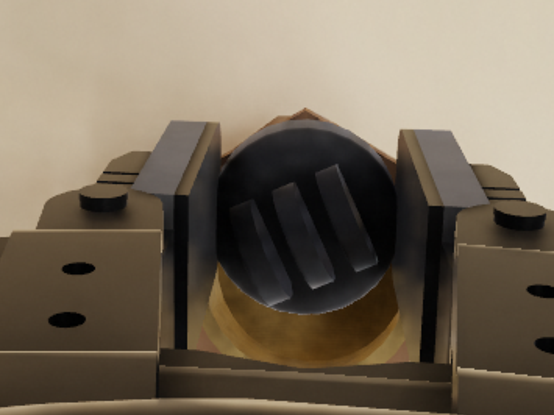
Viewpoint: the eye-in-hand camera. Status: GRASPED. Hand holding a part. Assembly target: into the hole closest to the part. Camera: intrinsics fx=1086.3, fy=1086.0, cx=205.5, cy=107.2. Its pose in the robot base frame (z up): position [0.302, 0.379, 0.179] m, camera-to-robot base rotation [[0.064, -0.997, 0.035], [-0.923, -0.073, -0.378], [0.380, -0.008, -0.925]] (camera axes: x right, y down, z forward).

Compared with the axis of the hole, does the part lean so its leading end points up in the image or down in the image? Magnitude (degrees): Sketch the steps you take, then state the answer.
Leading end at (304, 208)
20 mm back along its center line: (303, 248)
If it were straight, that would be at (289, 215)
The difference has a component of 33.5 px down in the image
At about 7.81 px/mm, that's 33.5 / 7.81 = 4.3 mm
Its back end leans asin(4.3 / 20) = 12° that way, so its leading end points up in the image
Final answer: up, 12°
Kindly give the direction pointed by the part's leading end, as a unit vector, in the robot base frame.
[0.21, -0.45, -0.87]
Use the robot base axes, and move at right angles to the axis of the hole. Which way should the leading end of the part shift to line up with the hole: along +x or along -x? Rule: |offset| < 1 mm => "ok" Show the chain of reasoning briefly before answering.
Move right ≈ -0.5 mm, along [0.07, -0.84, 0.54]
Move down in the image ≈ 9.8 mm, along [-1.00, -0.05, 0.04]
x: -0.5 × 0.07 + 9.8 × -1.0 = -9.8 mm
Final answer: -x
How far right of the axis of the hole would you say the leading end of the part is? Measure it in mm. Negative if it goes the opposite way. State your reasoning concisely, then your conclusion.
Leading end at (304, 208), hole at (304, 272)
Gap along the axis ≈ 4.1 mm
Pushed straight in, it lands at (307, 206)
Its miss has a component of 3.2 px right
Scale that way ≈ 6.66 px/mm
Offset = 3.2 / 6.66 = 0.5 mm
Final answer: 0.5
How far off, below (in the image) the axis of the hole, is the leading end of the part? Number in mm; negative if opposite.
-9.8
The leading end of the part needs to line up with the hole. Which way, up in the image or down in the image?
down
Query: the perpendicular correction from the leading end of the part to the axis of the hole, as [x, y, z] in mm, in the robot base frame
[-9.8, -0.1, 0.1]
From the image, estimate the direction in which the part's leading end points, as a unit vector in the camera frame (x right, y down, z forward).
[0.10, -0.17, 0.98]
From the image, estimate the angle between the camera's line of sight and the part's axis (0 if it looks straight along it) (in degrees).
15°
